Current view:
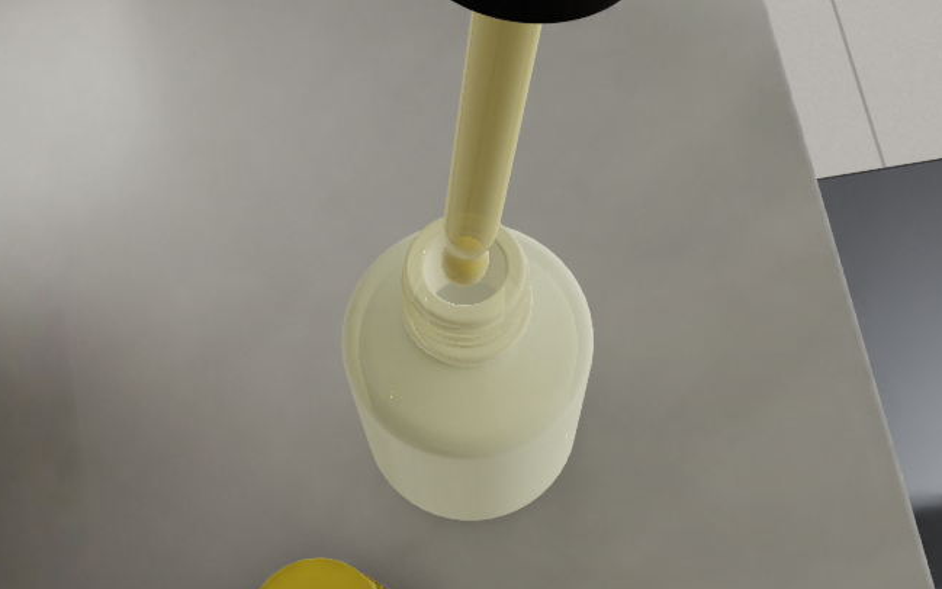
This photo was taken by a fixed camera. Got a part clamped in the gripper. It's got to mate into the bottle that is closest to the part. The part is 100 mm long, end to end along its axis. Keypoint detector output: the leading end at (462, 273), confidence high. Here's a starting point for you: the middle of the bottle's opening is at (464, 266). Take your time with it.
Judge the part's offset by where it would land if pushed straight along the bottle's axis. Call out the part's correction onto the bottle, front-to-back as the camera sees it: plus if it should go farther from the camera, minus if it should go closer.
+4.9 mm
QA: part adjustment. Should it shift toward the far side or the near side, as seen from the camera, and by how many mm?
Far side, 4.9 mm
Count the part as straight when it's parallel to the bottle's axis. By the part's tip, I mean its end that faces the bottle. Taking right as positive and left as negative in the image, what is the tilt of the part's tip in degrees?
-6°
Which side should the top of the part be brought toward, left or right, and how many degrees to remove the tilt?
Left, 6°
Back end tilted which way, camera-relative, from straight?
Away from the camera.
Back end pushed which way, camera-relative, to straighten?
Toward the camera.
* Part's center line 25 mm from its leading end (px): (481, 162)
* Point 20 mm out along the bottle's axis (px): (462, 200)
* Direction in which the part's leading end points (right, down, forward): [-0.14, 0.46, 0.88]
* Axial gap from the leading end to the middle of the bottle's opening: 8.9 mm
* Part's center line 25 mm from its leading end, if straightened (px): (458, 183)
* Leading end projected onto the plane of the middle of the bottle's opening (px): (463, 299)
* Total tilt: 9°
